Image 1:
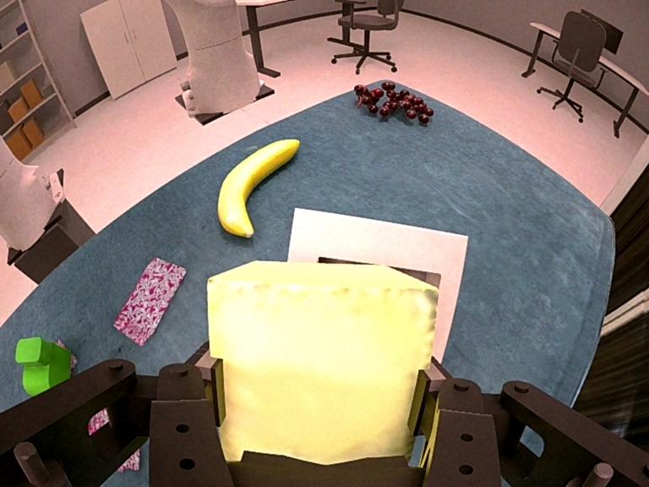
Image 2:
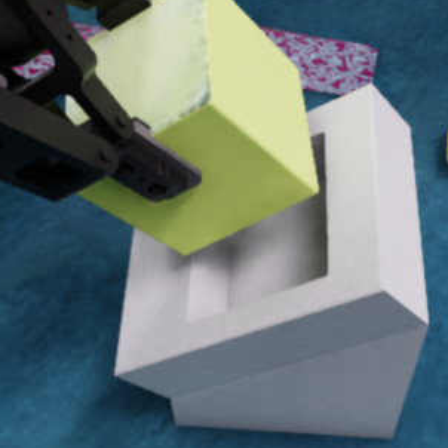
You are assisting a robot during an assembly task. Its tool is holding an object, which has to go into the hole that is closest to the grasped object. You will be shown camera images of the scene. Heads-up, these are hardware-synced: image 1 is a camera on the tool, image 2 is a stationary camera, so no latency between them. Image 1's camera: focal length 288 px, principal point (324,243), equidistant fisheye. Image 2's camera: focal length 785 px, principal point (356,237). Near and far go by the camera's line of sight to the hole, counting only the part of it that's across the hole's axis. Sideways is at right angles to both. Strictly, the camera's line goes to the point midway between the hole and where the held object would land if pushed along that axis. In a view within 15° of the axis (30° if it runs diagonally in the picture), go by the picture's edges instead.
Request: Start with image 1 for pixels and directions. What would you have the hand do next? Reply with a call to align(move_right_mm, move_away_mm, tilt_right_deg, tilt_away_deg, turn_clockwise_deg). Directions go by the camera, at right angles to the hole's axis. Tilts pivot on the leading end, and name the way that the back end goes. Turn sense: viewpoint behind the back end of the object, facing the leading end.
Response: align(29.5, 6.6, -3, 1, 6)
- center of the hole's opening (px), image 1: (370,327)
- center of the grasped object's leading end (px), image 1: (317,327)
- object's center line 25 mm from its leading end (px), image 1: (317,344)
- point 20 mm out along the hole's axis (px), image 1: (375,339)
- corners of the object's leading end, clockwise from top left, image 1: (253,259), (386,265), (375,384), (254,379)
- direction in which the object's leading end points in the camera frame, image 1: [-0.03, -0.03, 1.00]
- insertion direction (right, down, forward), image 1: [0.03, -0.05, 1.00]
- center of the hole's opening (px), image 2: (256,226)
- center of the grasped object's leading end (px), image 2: (243,161)
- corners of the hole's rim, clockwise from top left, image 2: (197,185), (325,130), (328,275), (186,323)
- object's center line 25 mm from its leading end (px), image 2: (207,133)
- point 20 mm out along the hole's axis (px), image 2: (226,204)
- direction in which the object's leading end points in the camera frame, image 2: [0.49, 0.40, 0.77]
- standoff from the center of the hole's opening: 8.7 mm
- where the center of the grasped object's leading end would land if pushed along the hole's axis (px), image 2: (255,171)
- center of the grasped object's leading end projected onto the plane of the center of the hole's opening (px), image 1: (318,322)
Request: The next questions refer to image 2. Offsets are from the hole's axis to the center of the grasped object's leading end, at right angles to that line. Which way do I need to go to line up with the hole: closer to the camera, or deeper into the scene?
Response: Closer to the camera.
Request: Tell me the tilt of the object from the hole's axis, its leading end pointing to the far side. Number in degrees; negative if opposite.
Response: 3
